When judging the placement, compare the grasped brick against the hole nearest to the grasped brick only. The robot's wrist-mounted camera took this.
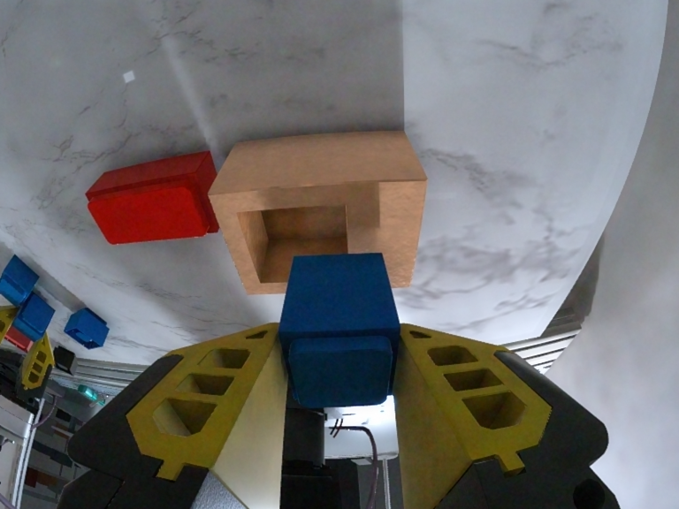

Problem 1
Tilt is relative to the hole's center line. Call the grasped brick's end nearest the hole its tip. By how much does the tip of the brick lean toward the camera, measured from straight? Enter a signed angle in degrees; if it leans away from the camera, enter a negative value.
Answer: -15°

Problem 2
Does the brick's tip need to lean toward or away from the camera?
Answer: It needs to lean toward the camera.

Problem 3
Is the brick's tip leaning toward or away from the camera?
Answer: It's leaning away from the camera.

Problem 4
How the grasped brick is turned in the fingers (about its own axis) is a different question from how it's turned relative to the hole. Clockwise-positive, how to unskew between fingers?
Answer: +2°

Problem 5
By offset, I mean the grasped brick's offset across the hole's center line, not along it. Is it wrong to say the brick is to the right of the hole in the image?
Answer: No

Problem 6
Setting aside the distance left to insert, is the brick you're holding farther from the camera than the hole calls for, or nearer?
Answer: Farther

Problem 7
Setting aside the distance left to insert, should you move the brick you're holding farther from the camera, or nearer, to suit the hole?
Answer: Nearer
